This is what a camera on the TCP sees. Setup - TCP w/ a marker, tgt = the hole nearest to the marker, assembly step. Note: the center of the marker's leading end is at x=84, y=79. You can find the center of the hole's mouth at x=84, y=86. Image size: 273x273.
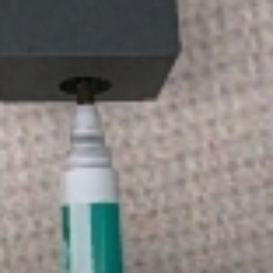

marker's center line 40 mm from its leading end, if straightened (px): x=88, y=221
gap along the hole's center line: 2 mm
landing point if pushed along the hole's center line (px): x=84, y=74
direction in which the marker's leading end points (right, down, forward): [-0.04, -0.96, 0.29]
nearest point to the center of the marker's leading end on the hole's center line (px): x=85, y=91
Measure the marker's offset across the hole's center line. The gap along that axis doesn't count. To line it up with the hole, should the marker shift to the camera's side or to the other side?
the other side
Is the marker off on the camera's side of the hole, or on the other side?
the camera's side
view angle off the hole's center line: 71°
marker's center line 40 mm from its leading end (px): x=91, y=221
